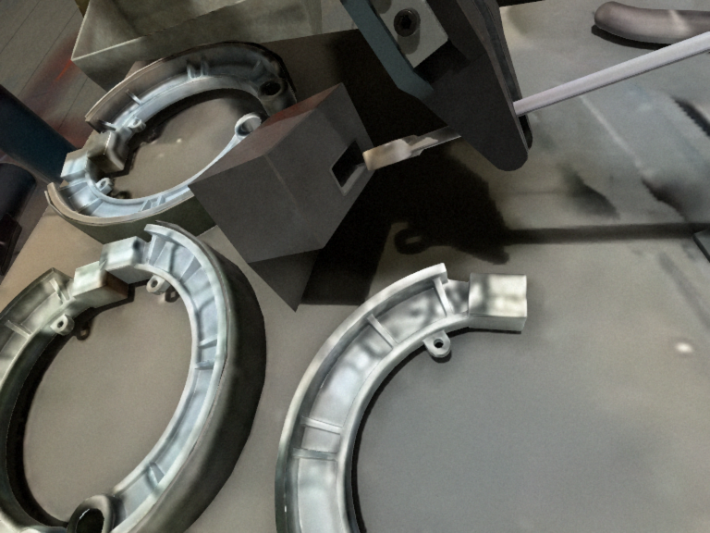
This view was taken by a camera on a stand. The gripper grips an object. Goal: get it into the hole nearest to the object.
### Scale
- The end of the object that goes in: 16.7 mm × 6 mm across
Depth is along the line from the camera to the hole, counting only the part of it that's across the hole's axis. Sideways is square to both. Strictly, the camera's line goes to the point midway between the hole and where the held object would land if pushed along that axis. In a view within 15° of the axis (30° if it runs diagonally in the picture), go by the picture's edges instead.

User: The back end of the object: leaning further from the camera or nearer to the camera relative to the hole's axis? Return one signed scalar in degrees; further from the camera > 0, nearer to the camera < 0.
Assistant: -1
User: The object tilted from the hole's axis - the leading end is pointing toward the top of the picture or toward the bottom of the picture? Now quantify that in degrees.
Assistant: down, 1 degree
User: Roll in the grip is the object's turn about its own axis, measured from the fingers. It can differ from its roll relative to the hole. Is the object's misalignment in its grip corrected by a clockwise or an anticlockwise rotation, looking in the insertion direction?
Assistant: Anticlockwise
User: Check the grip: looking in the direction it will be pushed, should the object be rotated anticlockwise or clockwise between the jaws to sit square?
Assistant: It should be rotated anticlockwise between the jaws.
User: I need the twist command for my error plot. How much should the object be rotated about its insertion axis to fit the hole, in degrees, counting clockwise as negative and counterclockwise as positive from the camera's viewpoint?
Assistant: 21°
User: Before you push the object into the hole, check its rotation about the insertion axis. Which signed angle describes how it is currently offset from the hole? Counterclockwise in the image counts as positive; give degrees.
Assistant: -21°
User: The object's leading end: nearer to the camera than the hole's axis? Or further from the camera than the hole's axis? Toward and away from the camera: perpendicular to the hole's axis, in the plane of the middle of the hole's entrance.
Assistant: nearer
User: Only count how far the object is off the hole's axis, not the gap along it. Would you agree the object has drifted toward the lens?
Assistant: Yes
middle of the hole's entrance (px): [350, 165]
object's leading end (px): [369, 161]
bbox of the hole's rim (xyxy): [330, 138, 367, 194]
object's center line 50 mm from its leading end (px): [537, 101]
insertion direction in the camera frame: [-0.81, 0.13, 0.57]
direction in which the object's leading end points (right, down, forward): [-0.80, 0.14, 0.58]
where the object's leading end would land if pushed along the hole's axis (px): [346, 168]
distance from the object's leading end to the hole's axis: 2.5 mm
